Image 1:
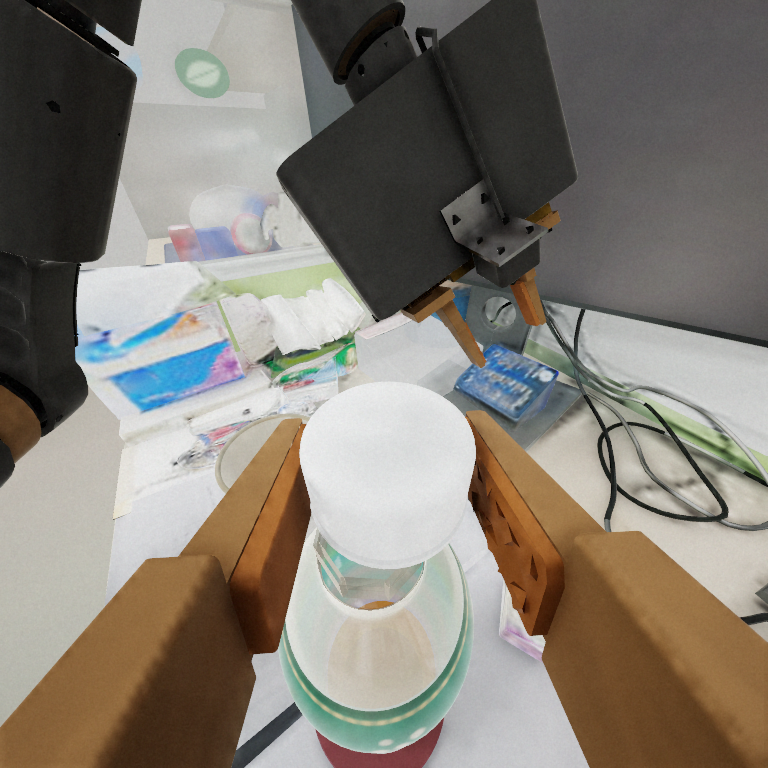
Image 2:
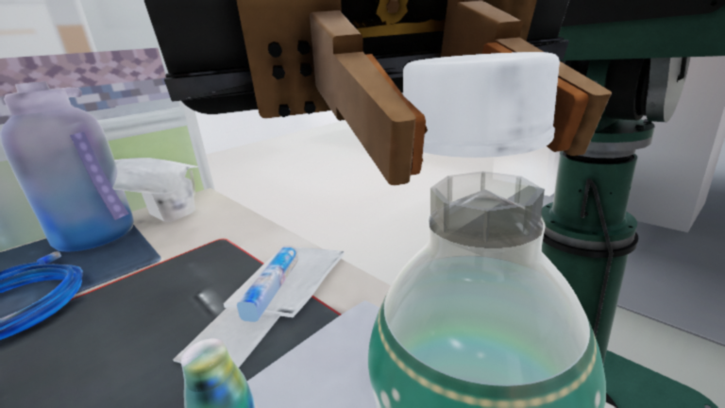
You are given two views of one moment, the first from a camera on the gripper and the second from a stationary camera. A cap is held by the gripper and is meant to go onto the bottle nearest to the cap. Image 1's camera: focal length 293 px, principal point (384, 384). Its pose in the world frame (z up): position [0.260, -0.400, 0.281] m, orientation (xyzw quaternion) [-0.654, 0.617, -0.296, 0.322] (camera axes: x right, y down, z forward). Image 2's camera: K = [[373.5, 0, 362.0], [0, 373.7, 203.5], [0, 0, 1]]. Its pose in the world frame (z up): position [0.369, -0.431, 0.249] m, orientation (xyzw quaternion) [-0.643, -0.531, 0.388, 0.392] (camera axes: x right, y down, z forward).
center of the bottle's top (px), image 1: (369, 525)
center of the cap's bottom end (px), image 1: (388, 486)
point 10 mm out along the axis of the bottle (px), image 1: (367, 501)
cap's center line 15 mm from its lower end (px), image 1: (387, 435)
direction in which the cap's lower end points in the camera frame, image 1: [0.02, 0.79, 0.62]
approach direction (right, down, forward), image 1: [0.01, 0.79, 0.62]
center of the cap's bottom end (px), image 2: (473, 138)
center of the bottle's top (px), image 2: (485, 188)
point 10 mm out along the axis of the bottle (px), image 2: (487, 146)
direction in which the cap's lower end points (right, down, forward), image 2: [0.07, 0.92, 0.39]
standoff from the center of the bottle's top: 12.8 mm
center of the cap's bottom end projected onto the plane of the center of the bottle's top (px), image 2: (471, 193)
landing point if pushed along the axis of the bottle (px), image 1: (388, 518)
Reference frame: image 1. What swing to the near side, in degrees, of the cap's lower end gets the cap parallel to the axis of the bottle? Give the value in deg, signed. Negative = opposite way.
0
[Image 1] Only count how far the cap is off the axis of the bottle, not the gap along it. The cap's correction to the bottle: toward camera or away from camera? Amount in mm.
Toward camera, 1.4 mm.
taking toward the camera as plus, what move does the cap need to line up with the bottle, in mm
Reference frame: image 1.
+1.4 mm
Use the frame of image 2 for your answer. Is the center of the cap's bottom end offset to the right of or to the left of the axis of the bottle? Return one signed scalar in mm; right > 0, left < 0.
-2.9
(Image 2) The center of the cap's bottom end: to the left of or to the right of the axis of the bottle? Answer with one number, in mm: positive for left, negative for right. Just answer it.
2.9
